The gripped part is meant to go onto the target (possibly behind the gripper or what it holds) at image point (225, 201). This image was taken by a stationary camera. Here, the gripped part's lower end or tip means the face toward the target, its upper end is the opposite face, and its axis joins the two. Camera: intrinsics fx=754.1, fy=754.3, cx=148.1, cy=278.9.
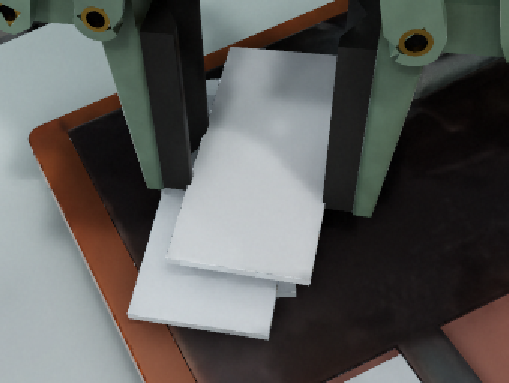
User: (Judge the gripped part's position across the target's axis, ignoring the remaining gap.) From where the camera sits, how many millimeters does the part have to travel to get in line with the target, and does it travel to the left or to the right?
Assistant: 11.2 mm, to the left

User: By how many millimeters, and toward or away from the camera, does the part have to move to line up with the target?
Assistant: 9.9 mm toward the camera.
